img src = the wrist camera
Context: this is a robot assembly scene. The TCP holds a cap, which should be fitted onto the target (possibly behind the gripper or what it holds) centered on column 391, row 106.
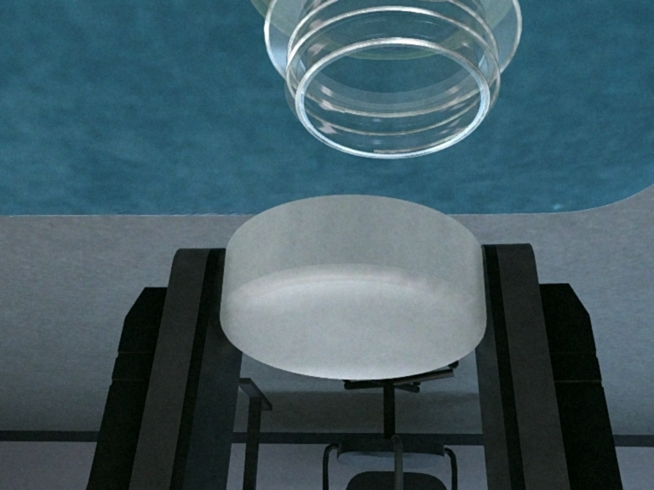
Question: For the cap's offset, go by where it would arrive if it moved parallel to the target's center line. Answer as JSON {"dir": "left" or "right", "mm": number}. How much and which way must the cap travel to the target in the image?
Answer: {"dir": "right", "mm": 6.0}

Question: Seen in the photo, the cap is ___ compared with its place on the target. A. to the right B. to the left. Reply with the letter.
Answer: B

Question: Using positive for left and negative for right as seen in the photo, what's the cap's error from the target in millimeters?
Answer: +6.0 mm

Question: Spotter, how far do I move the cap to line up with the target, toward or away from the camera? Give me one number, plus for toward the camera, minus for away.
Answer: +2.8 mm

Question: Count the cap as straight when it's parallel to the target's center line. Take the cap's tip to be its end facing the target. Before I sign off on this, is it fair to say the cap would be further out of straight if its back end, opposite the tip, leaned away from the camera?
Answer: No

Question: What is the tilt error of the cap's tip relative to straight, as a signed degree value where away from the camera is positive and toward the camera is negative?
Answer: +5°
